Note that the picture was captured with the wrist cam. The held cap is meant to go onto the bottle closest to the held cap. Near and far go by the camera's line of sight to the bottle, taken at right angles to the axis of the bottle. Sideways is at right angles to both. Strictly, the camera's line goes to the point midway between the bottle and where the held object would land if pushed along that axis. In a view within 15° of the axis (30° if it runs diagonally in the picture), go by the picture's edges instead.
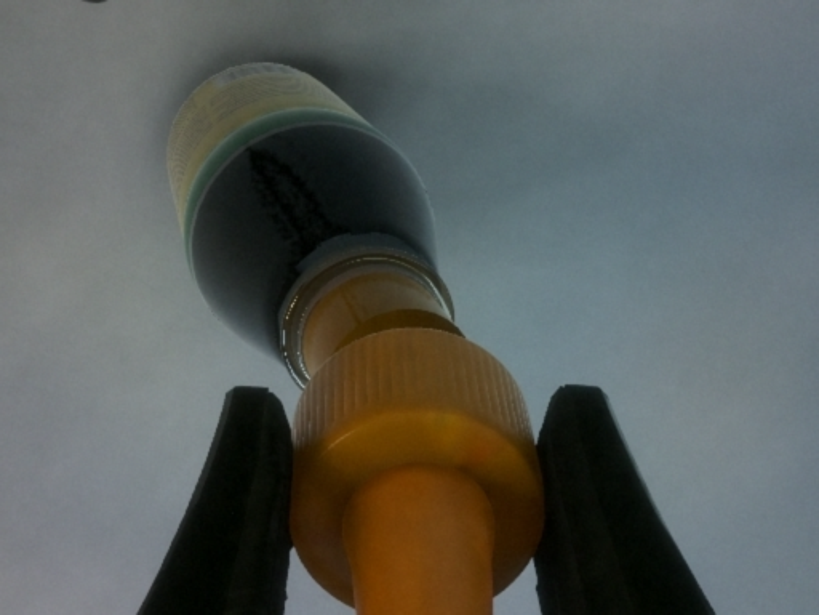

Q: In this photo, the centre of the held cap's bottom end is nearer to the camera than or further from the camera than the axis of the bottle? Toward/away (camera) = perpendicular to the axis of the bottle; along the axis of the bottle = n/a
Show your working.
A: Leading end at (411, 432), bottle at (399, 382)
Gap along the axis ≈ 22.4 mm
Pushed straight on, it lands at (368, 359)
Its miss has a component of 35.4 px nearer to the camera
Scale that way ≈ 5.45 px/mm
Offset = 35.4 / 5.45 = 6.5 mm
Answer: nearer
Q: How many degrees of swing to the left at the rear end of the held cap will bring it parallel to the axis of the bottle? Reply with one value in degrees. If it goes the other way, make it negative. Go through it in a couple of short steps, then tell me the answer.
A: Leading end at (411, 432)
30 mm back along its center line: (422, 583)
If it were straight, that would be at (494, 578)
The difference has a component of 63.7 px to the left
At about 9.67 px/mm, that's 63.7 / 9.67 = 6.6 mm
Its rear end leans asin(6.6 / 30) = 13° that way, so its leading end points to the right
Answer: -13
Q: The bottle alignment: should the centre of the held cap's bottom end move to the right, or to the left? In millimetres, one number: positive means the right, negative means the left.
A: +2.3
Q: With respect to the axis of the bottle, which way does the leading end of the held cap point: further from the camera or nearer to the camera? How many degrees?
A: 7° further
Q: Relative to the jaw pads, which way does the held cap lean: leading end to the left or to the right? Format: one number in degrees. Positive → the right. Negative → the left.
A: 0
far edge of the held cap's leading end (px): (459, 520)
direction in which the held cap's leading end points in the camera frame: [-0.04, -0.39, 0.92]
